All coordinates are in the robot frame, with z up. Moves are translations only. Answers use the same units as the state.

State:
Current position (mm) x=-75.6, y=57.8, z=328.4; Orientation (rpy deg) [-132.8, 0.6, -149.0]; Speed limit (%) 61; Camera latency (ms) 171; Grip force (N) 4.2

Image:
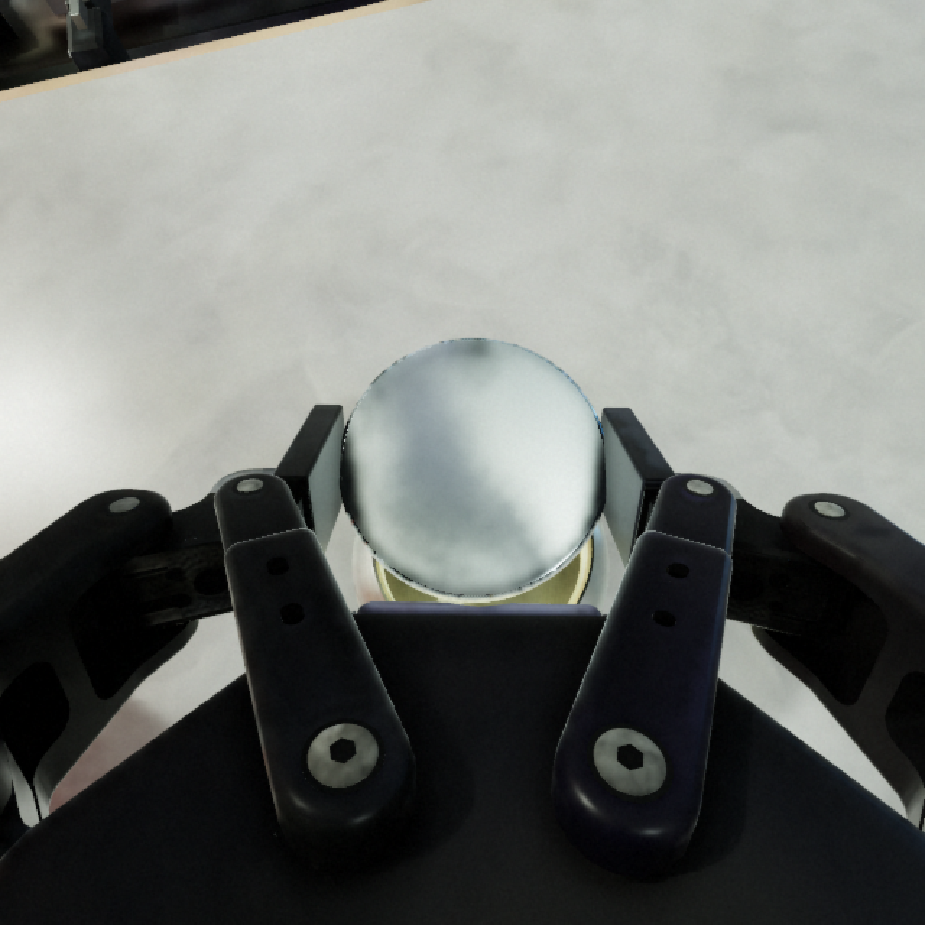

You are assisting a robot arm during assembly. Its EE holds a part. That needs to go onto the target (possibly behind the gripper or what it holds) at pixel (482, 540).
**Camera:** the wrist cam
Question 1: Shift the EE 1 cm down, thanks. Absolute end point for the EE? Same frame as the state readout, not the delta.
x=-75.6, y=57.8, z=318.4
